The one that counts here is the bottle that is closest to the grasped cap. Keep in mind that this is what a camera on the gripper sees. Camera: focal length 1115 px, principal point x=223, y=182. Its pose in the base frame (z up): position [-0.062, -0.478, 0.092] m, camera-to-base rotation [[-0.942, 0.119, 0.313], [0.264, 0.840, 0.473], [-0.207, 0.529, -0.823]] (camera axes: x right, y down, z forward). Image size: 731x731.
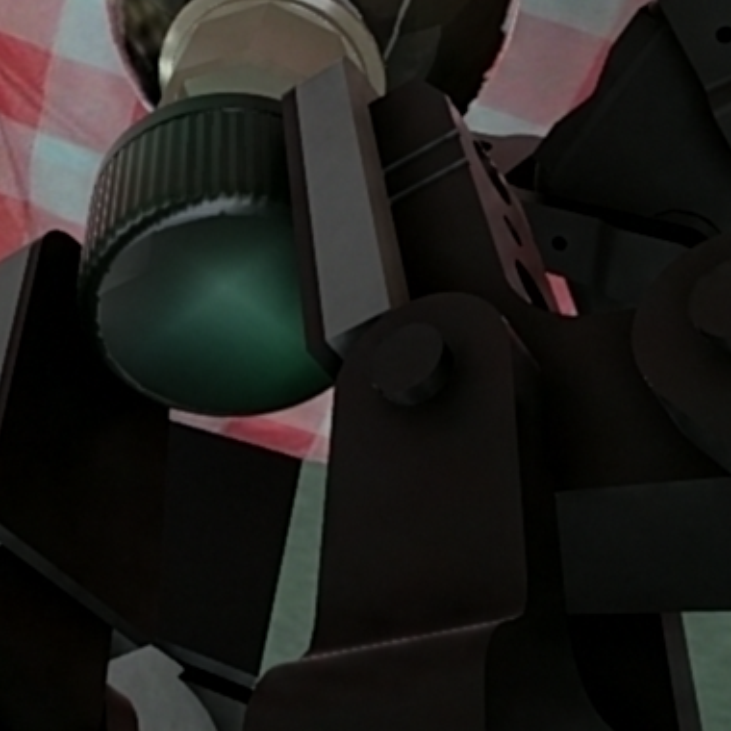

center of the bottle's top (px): x=247, y=145
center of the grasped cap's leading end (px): x=230, y=209
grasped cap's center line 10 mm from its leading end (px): x=229, y=269
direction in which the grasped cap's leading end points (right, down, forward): [0.01, -0.58, 0.82]
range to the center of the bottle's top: 12.9 cm
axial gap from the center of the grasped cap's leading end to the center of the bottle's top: 11.6 mm
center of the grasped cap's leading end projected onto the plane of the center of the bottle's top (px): x=250, y=154

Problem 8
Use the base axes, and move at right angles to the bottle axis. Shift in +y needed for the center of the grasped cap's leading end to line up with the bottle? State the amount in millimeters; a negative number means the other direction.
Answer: -1.2

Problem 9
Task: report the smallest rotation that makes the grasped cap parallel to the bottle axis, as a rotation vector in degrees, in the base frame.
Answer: [6, 10, 0]

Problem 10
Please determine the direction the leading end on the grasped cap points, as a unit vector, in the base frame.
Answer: [0.18, -0.10, -0.98]

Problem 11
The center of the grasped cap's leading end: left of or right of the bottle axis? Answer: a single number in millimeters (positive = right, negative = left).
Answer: 0.6

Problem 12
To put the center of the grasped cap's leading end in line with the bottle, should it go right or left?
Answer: left

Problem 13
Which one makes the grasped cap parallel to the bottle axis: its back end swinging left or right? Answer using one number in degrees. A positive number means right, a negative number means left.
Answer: -12

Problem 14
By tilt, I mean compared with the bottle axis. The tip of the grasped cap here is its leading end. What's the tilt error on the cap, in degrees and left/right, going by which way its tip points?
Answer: 12° left

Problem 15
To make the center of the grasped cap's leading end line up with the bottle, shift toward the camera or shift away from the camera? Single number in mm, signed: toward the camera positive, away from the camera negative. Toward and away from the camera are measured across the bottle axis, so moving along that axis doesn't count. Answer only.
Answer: 1.0

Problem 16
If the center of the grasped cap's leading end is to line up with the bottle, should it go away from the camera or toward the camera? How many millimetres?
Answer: 1.0 mm toward
